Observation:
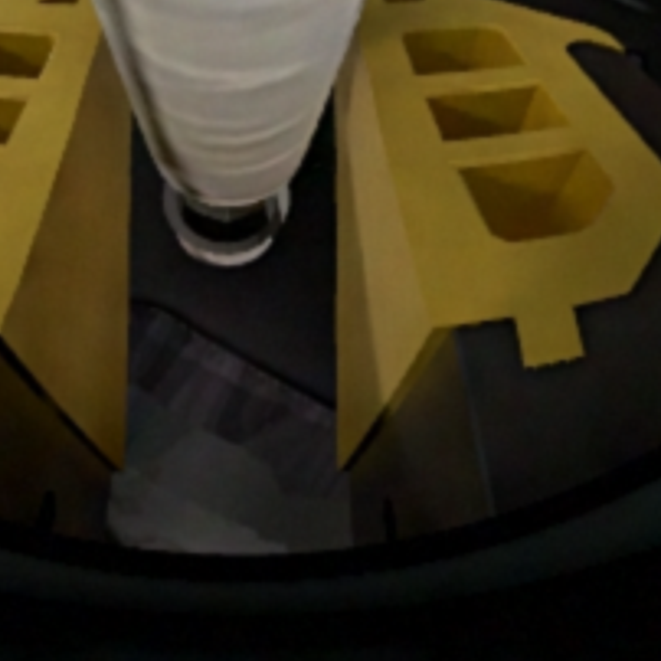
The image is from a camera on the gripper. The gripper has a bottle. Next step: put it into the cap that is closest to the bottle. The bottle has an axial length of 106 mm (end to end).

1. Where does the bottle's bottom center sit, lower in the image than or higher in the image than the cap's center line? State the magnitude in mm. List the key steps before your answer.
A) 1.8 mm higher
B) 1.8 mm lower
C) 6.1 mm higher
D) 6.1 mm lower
Bottom at [225, 178], cap at [225, 197]
Gap along the axis ≈ 8.3 mm
Pushed straight in, it lands at [225, 188]
Its miss has a component of 8.8 px up in the image
Scale that way ≈ 4.85 px/mm
Offset = 8.8 / 4.85 = 1.8 mm
So: A
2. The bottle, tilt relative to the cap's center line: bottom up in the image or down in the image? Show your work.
Bottom at [225, 178]
50 mm back along its center line: [229, 62]
If it were straight, that would be at [232, 79]
The difference has a component of 17.1 px up in the image
At about 7.16 px/mm, that's 17.1 / 7.16 = 2.4 mm
Its back end leans asin(2.4 / 50) = 3° that way, so its bottom points down in the image
So: down
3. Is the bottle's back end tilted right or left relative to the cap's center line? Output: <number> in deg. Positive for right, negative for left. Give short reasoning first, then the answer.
Bottom at [225, 178]
50 mm back along its center line: [229, 62]
If it were straight, that would be at [232, 79]
The difference has a component of 3.0 px left
At about 8.07 px/mm, that's 3.0 / 8.07 = 0.4 mm
Its back end leans asin(0.4 / 50) = 0° that way
So: 0
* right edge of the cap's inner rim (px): [276, 196]
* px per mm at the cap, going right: 5.4
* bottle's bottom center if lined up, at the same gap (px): [226, 187]
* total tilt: 3°
